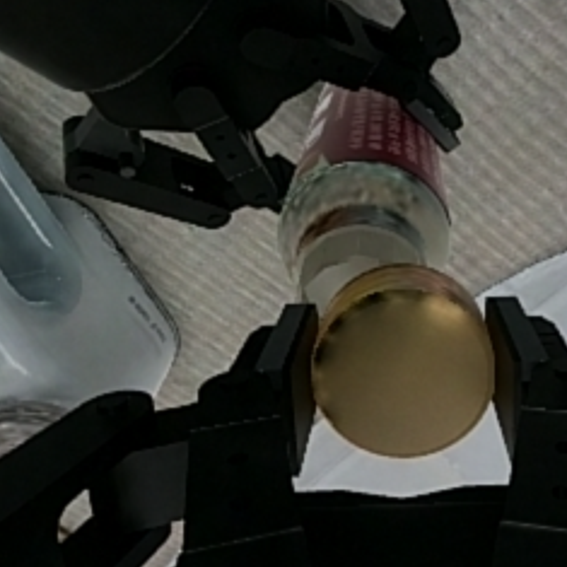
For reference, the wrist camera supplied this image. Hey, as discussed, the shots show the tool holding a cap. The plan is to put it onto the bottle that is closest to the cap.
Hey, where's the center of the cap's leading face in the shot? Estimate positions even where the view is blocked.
(403, 343)
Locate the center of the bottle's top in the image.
(359, 313)
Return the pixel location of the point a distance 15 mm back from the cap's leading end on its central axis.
(403, 371)
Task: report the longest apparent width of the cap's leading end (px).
169 px
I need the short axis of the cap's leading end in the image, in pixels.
156 px
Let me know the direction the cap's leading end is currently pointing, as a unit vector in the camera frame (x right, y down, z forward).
[0.00, -0.26, 0.97]
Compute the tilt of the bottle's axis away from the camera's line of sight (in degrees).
35°
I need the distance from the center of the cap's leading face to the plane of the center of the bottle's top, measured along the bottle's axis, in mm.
12.4 mm
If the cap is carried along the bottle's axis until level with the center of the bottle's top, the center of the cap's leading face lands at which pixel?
(401, 314)
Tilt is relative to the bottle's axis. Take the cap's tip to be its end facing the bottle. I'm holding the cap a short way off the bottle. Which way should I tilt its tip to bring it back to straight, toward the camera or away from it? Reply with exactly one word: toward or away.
toward
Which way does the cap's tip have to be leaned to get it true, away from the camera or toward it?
Toward
